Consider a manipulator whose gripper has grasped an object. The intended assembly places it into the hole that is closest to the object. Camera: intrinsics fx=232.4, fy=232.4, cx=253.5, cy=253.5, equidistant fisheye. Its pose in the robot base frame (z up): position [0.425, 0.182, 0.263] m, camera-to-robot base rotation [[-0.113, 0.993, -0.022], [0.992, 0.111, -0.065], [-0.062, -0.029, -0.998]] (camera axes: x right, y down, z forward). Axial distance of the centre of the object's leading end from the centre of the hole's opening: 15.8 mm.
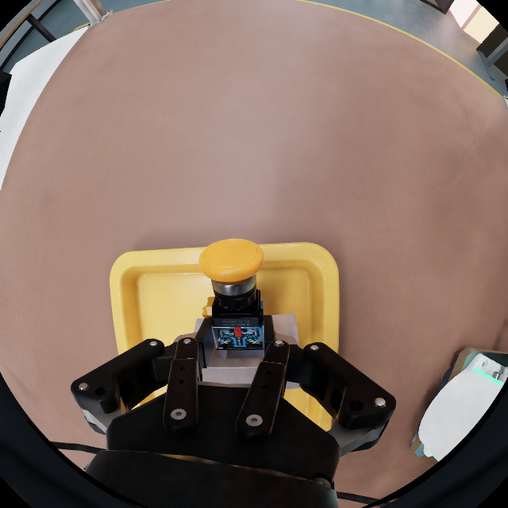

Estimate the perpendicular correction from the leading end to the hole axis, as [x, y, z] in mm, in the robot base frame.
[-1.9, -2.5, -3.4]
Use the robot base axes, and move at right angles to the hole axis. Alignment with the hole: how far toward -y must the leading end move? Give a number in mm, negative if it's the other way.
2
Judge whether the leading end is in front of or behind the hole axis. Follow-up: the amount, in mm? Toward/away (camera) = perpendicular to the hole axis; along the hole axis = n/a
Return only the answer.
in front, 5 mm
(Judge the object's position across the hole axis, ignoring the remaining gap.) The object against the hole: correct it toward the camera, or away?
away
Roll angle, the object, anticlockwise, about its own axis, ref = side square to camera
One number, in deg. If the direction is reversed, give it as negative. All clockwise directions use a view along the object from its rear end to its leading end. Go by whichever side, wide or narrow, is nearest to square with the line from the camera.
-9
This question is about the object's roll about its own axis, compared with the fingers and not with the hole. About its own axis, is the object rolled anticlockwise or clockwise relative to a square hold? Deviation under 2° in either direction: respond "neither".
neither
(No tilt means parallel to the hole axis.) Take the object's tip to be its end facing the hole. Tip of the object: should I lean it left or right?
Right.
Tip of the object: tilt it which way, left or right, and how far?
4° to the right
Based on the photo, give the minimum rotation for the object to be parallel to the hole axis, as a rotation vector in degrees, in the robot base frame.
[2, 2, 3]
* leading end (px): (241, 336)
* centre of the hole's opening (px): (241, 343)
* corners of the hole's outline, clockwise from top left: (221, 330), (264, 328), (264, 357), (217, 358)
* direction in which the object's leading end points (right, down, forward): [0.05, 0.85, 0.52]
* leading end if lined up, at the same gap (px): (238, 332)
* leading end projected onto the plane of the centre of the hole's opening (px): (244, 347)
